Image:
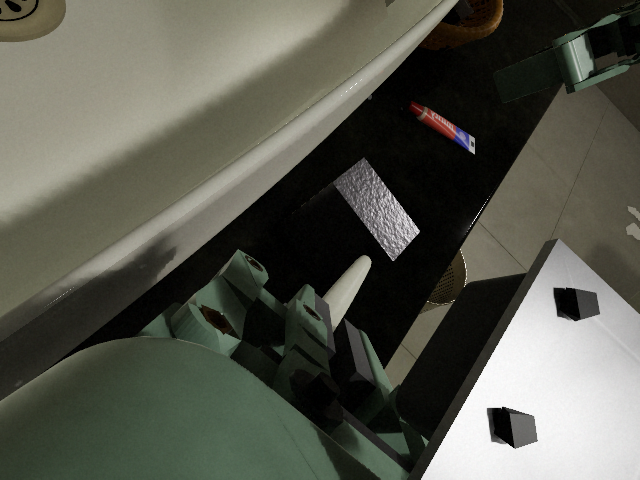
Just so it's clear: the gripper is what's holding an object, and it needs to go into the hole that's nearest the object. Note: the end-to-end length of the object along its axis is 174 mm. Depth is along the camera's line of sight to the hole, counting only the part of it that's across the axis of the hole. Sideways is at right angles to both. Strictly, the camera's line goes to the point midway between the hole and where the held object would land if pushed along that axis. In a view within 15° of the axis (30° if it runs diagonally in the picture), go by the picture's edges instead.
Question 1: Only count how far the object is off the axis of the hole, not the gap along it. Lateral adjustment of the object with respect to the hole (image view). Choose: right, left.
Left
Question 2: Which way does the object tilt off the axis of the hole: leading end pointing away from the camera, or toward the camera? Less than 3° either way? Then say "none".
Away
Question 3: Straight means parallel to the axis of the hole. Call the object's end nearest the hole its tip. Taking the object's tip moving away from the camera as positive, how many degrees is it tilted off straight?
8°
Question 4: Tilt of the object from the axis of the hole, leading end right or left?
Left
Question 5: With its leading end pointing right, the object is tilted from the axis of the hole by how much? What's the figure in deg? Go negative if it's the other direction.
-6
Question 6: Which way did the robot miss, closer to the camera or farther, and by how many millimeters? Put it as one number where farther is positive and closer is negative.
-5.6 mm
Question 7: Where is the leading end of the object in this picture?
[368, 257]
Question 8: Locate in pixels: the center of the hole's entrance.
[371, 251]
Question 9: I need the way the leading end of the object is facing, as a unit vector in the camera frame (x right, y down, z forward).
[0.48, -0.54, 0.69]
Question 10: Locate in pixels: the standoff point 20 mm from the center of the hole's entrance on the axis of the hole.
[349, 274]
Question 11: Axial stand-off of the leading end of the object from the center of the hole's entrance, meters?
0.0089 m
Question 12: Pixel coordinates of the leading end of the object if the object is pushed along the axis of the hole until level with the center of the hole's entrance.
[377, 247]
